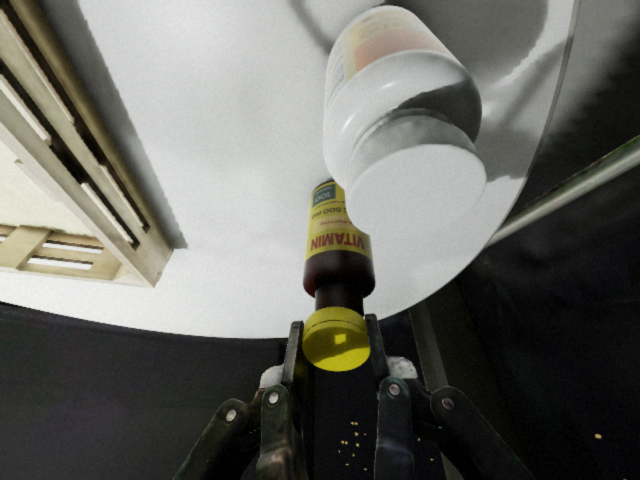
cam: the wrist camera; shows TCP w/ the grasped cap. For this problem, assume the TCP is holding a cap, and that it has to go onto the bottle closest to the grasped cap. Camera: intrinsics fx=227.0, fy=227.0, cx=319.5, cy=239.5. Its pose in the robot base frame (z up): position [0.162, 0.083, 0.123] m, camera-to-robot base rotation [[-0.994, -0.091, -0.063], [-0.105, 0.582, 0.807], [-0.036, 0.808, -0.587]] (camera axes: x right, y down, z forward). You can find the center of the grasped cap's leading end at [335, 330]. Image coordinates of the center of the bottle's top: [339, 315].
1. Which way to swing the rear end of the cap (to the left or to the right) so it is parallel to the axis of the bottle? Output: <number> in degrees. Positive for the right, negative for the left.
0
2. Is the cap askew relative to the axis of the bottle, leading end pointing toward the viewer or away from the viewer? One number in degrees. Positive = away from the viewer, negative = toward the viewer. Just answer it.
26
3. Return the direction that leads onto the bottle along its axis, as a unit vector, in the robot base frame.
[0.00, 0.00, -1.00]
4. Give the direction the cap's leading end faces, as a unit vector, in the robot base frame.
[-0.07, 0.43, -0.90]
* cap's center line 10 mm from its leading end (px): [336, 344]
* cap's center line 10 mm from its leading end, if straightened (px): [336, 347]
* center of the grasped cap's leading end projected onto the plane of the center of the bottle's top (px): [335, 315]
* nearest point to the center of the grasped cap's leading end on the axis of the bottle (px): [339, 330]
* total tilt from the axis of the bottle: 26 degrees
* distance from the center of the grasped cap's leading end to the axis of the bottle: 2.1 mm
